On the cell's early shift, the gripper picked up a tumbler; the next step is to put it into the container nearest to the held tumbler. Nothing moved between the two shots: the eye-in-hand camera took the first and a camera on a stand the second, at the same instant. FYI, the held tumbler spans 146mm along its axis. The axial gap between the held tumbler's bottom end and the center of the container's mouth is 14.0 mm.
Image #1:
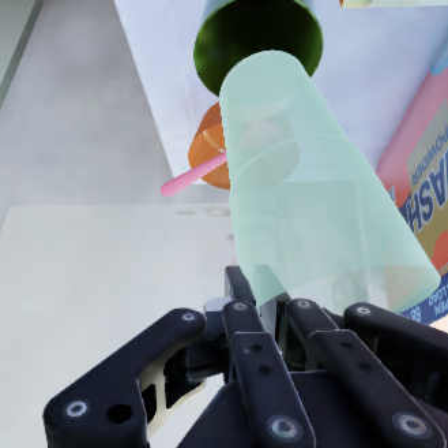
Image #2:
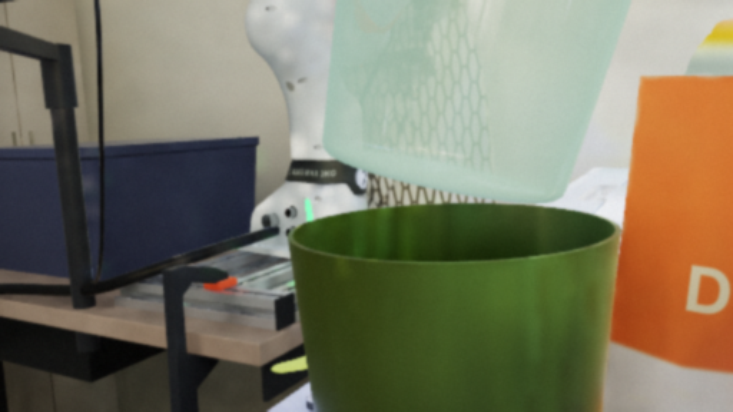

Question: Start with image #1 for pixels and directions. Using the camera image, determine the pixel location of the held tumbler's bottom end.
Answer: (260, 89)
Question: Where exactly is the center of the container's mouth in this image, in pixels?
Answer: (256, 57)
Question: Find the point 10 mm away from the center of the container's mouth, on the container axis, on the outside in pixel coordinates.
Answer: (255, 69)
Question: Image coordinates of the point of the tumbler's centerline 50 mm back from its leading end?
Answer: (280, 147)
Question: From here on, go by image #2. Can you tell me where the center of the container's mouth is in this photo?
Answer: (449, 226)
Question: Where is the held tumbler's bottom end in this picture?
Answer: (439, 174)
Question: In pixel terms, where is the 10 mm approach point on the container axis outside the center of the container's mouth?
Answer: (447, 185)
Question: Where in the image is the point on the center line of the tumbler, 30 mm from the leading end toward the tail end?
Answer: (469, 36)
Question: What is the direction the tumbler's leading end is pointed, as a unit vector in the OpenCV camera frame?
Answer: [-0.19, 0.96, 0.19]
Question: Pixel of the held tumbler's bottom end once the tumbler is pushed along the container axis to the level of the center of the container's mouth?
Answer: (441, 237)
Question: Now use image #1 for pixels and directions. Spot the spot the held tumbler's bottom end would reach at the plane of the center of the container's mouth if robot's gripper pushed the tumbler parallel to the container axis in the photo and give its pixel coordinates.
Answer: (261, 73)
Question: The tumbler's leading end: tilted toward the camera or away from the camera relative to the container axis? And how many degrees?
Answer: away, 4°
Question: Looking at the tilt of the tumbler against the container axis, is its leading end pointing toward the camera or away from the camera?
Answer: away
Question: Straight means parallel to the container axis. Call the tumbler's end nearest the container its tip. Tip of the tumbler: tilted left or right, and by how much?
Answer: Left by 13°
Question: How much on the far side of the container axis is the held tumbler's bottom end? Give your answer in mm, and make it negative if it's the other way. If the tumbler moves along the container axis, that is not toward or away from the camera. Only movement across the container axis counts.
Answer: 12.1
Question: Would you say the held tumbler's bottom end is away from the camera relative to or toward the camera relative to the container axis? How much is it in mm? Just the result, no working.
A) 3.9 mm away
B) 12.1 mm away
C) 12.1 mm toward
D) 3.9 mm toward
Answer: B
